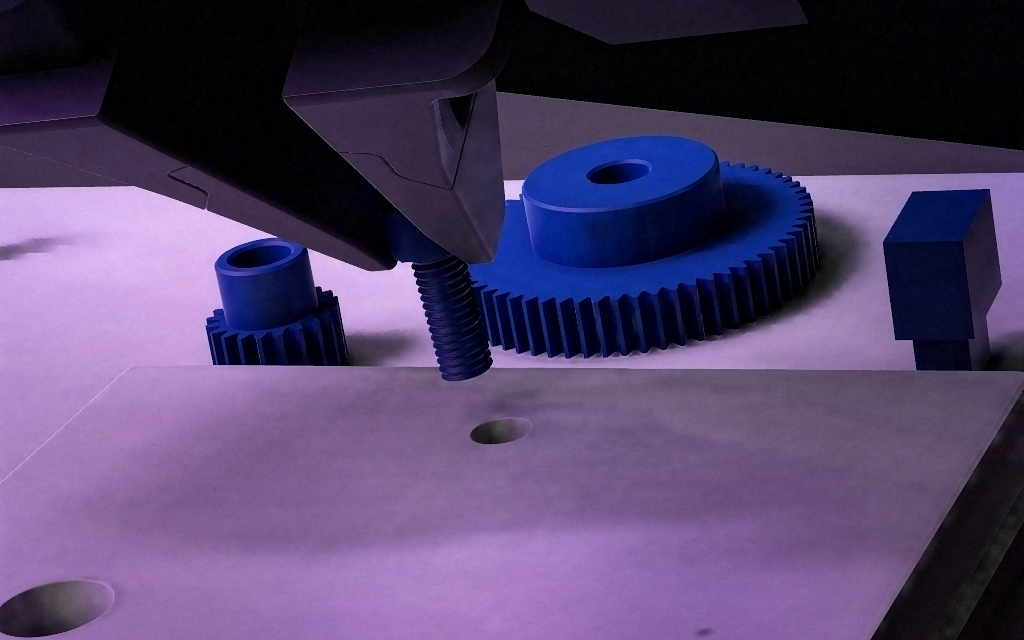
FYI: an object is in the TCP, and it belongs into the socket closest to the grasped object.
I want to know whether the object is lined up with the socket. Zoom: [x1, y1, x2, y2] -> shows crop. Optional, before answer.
[360, 200, 660, 500]
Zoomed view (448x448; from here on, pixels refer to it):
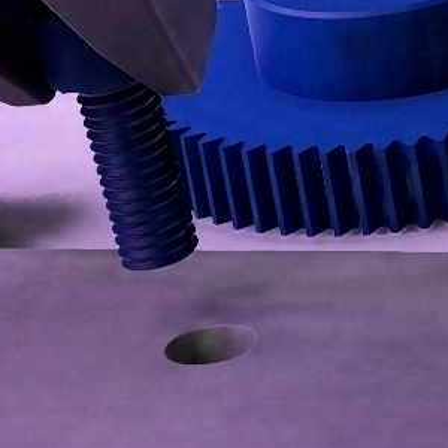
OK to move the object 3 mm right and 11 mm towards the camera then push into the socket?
No. Swing the object's rear end 4° right, pivoting on its leading end. Then make that move, and push it straight in.
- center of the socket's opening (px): [210, 343]
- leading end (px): [160, 253]
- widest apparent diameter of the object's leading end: 81 px
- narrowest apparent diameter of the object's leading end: 29 px
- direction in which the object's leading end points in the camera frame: [0.23, 0.91, 0.34]
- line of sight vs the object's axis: 69°
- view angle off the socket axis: 67°
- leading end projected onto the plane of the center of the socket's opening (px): [169, 305]
